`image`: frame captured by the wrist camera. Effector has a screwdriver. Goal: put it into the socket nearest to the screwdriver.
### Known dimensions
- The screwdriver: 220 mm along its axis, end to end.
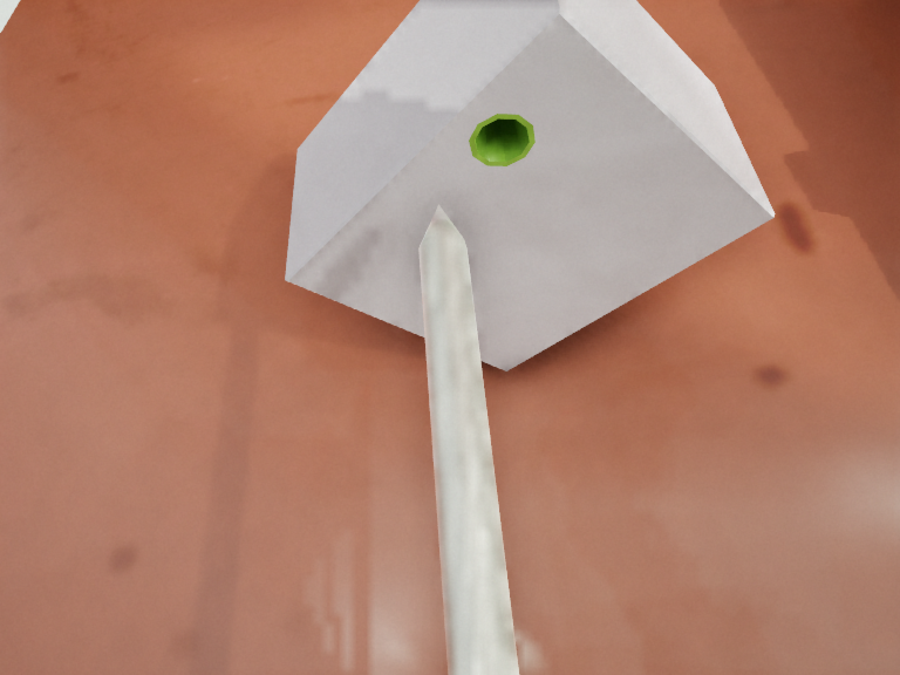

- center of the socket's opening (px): [502, 141]
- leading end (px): [438, 204]
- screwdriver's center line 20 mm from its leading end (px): [454, 372]
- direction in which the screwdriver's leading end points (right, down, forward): [-0.08, -0.84, 0.54]
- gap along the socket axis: 8.5 mm
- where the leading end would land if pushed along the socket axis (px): [434, 148]
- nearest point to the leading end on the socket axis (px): [511, 196]
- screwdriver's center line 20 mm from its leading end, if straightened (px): [451, 371]

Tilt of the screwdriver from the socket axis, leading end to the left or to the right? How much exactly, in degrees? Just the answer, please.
1 degree left
